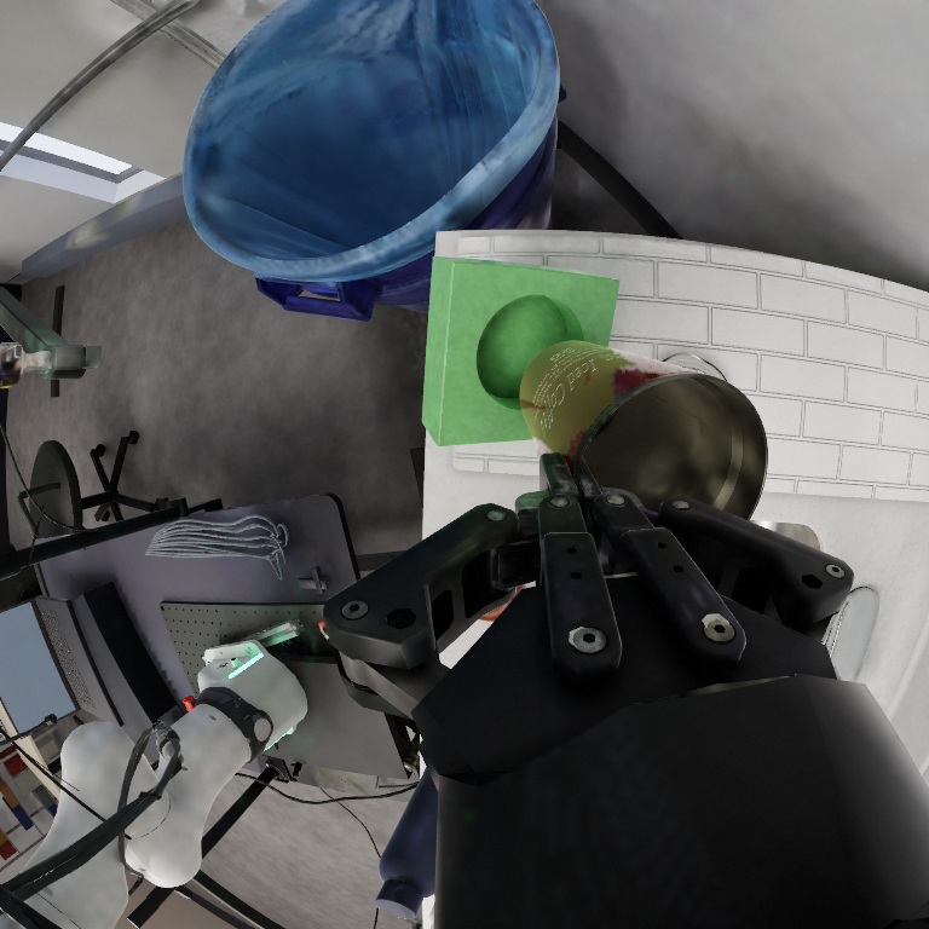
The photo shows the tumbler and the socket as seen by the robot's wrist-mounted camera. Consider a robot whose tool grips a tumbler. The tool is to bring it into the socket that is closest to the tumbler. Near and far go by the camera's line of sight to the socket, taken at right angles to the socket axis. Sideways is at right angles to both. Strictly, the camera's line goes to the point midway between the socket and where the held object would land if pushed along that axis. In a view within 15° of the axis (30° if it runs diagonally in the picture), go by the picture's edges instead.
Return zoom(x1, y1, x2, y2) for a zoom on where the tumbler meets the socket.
zoom(400, 190, 800, 590)
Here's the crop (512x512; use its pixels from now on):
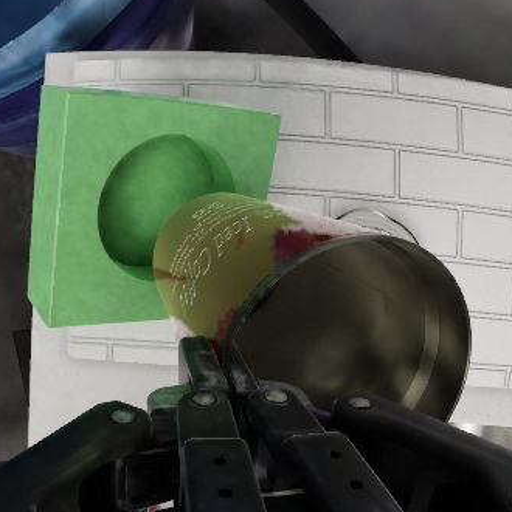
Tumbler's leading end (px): (219, 260)
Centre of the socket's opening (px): (170, 210)
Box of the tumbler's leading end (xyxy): [152, 192, 283, 324]
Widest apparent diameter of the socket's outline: 153 px
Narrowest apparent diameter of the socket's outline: 131 px
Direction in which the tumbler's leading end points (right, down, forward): [-0.07, -0.39, 0.92]
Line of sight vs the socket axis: 32°
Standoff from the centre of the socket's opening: 16 mm
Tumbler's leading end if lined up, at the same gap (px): (185, 219)
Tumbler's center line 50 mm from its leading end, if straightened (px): (278, 301)
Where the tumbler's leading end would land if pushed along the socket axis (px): (204, 249)
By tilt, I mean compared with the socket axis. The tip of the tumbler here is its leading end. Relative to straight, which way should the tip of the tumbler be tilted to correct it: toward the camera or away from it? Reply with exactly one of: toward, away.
toward
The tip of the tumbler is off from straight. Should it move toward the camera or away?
toward
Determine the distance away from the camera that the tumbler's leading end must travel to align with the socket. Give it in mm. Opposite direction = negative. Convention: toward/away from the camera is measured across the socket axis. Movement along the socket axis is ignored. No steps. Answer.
-31
